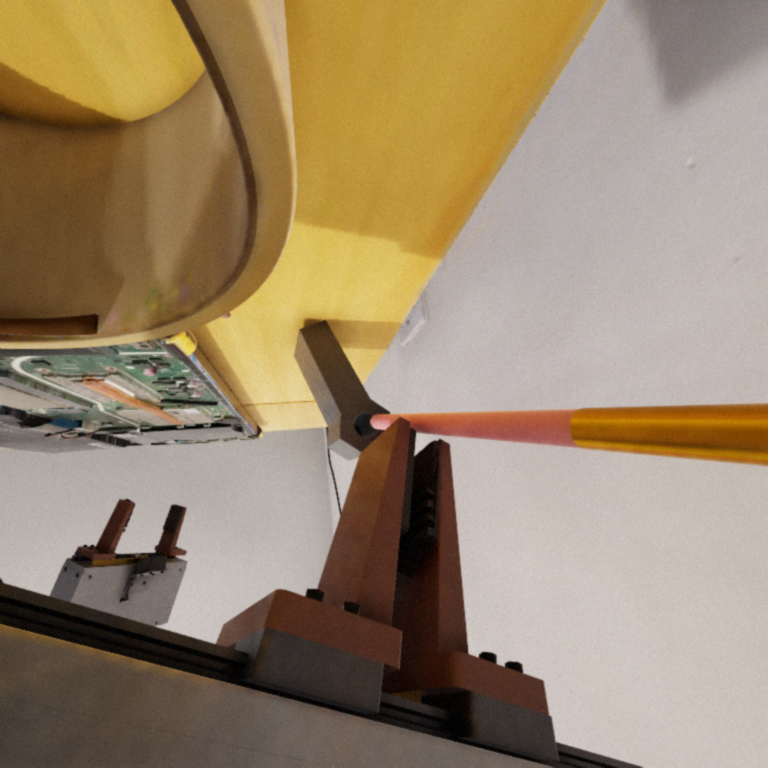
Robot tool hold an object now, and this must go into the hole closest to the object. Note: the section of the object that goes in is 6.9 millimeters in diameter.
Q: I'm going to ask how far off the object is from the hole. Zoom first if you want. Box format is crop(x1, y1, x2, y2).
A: crop(320, 370, 420, 470)
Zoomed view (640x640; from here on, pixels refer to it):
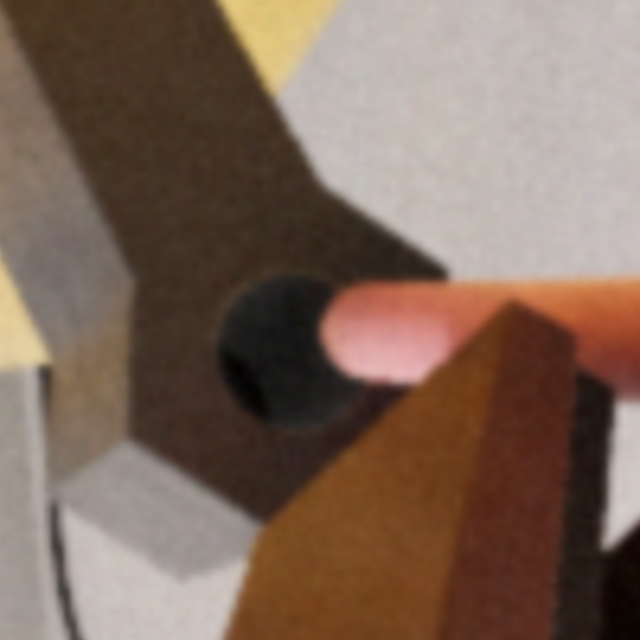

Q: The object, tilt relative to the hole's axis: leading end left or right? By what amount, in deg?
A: 4° left

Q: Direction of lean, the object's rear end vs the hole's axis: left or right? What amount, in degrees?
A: 4° right

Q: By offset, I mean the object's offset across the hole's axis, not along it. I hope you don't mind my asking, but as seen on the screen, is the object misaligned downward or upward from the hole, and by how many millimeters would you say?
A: Upward, 1.5 mm

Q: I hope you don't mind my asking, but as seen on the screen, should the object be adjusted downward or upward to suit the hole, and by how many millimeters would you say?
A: Downward, 1.5 mm

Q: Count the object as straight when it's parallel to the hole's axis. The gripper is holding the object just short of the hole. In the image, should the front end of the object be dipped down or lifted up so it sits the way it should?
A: down

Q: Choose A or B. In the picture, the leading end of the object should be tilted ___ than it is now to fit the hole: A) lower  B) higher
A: A

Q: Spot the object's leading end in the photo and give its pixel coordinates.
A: (354, 330)

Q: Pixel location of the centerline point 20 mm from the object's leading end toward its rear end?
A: (458, 334)

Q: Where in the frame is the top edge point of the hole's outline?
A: (295, 273)

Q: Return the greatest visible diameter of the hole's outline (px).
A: 157

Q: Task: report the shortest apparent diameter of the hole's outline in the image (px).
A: 148

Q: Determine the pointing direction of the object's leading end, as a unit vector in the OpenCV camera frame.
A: [-0.36, 0.08, 0.93]

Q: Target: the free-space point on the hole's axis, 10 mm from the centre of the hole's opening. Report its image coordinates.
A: (330, 327)

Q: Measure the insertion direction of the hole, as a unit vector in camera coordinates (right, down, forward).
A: [-0.30, 0.26, 0.92]

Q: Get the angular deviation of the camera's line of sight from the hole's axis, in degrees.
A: 17

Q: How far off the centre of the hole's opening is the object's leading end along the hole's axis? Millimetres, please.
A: 1.5 mm

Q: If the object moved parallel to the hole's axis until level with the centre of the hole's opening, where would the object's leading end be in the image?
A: (349, 334)

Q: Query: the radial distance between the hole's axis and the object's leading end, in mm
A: 4.4
